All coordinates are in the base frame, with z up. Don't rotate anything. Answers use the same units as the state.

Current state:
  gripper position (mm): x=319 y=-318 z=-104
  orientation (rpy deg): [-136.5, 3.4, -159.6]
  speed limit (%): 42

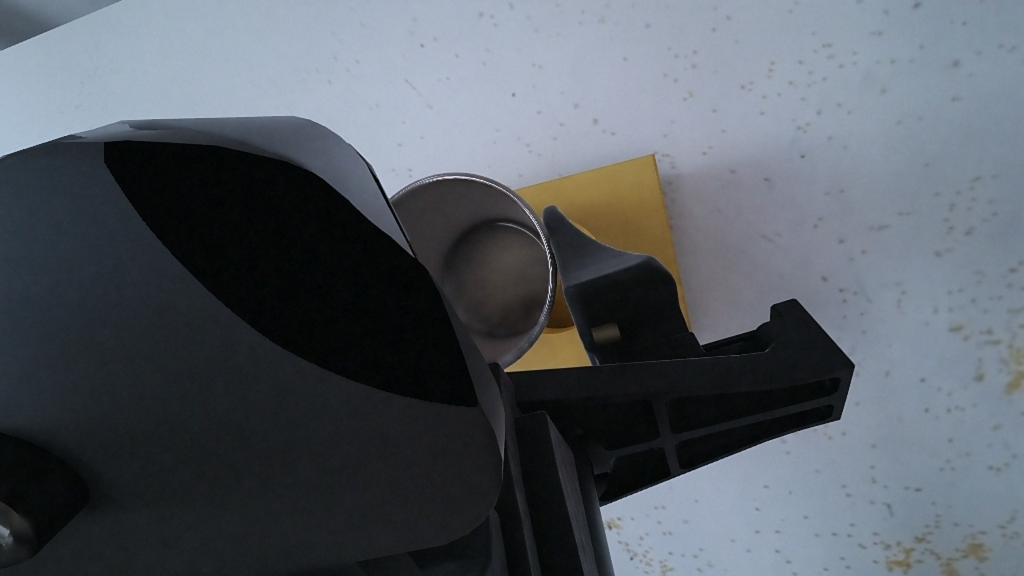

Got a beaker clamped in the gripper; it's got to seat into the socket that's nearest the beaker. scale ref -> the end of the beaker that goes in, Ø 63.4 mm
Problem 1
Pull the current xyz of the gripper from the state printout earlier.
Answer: x=319 y=-318 z=-104
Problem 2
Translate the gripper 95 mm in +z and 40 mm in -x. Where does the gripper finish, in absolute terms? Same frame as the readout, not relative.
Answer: x=279 y=-318 z=-9
